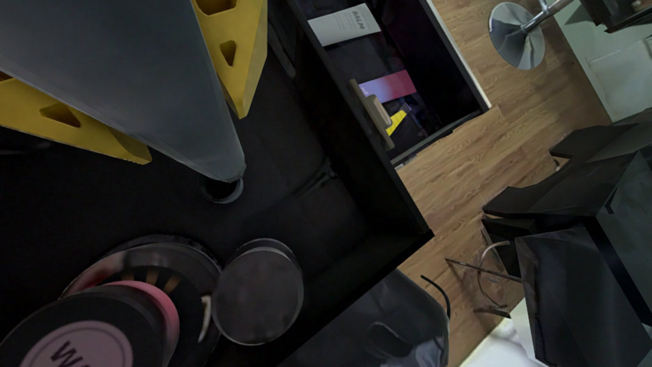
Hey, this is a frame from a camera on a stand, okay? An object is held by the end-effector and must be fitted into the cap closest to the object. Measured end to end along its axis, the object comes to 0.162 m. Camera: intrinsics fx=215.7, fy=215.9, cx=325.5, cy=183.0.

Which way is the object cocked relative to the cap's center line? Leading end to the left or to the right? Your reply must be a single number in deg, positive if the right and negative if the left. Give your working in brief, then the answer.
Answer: Leading end at [228, 166]
50 mm back along its center line: [203, 139]
If it were straight, that would be at [205, 140]
The difference has a component of 1.7 px to the left
At about 2.77 px/mm, that's 1.7 / 2.77 = 0.6 mm
Its rear end leans asin(0.6 / 50) = 1° that way, so its leading end points to the right
So: 1

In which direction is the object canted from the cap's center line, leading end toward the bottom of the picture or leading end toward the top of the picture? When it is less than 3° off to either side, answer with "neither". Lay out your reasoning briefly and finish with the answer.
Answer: Leading end at [228, 166]
50 mm back along its center line: [203, 139]
If it were straight, that would be at [205, 140]
The difference has a component of 1.1 px toward the top of the picture
At about 2.41 px/mm, that's 1.1 / 2.41 = 0.5 mm
Its rear end leans asin(0.5 / 50) = 1° that way, so its leading end points toward the bottom of the picture
So: neither

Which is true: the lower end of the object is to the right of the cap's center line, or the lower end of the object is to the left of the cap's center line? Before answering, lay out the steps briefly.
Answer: Leading end at [228, 166], cap at [218, 181]
Gap along the axis ≈ 7.5 mm
Pushed straight in, it lands at [230, 169]
Its miss has a component of 11.5 px to the right
Scale that way ≈ 1.67 px/mm
Offset = 11.5 / 1.67 = 6.9 mm
So: Right

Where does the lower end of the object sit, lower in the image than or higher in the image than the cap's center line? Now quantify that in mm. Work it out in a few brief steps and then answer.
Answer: Leading end at [228, 166], cap at [218, 181]
Gap along the axis ≈ 7.5 mm
Pushed straight in, it lands at [230, 169]
Its miss has a component of 13.4 px toward the top of the picture
Scale that way ≈ 1.52 px/mm
Offset = 13.4 / 1.52 = 8.8 mm
So: Higher, 8.8 mm

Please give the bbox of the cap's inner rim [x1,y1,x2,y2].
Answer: [199, 165, 236, 199]

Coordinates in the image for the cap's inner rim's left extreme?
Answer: [199, 181]

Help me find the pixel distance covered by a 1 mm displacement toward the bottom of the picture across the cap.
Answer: 1.5

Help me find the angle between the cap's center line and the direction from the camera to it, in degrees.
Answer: 15°

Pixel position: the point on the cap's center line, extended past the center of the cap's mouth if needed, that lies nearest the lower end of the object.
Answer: [215, 180]
